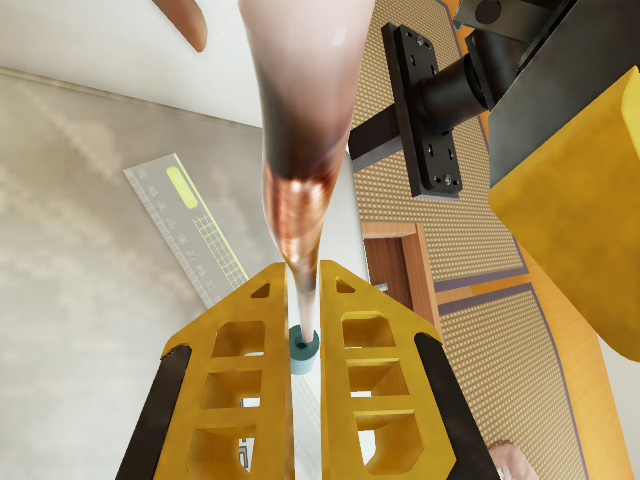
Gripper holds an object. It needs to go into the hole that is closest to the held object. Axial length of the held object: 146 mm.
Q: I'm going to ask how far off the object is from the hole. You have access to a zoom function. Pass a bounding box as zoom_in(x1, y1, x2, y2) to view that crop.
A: zoom_in(250, 280, 350, 380)
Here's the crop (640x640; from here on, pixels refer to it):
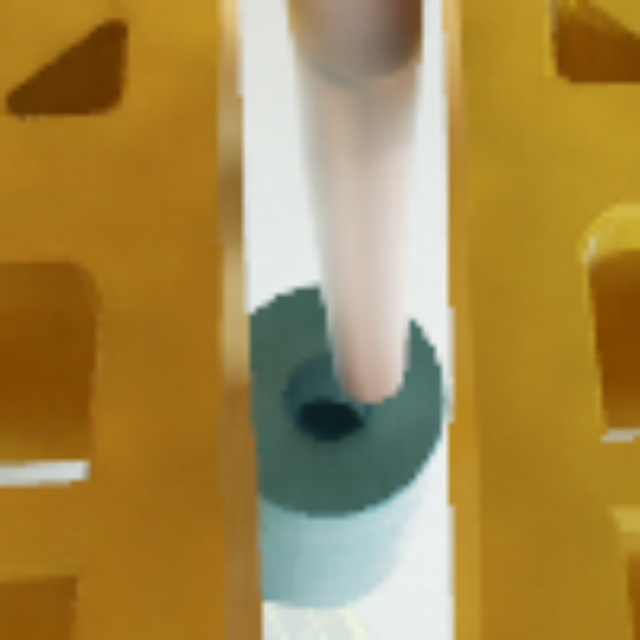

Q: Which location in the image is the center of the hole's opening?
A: (329,396)

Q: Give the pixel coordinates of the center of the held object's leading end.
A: (368,376)

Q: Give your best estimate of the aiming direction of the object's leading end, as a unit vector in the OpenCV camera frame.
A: [-0.06, 0.50, 0.87]

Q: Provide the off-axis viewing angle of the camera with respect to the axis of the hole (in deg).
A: 14

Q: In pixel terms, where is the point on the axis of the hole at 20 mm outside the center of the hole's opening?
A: (337,318)

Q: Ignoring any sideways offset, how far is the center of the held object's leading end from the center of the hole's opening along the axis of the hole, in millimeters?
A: Unclear from nearly end-on: probably 0 to 13 mm. A look from the side would help.

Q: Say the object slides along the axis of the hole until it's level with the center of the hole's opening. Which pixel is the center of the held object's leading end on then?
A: (368,379)

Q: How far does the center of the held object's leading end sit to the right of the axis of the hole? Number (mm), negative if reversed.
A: 2.7

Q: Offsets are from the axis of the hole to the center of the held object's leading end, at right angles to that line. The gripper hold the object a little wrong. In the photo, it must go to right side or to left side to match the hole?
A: Left side

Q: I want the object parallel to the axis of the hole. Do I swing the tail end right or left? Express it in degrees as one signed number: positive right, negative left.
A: 1
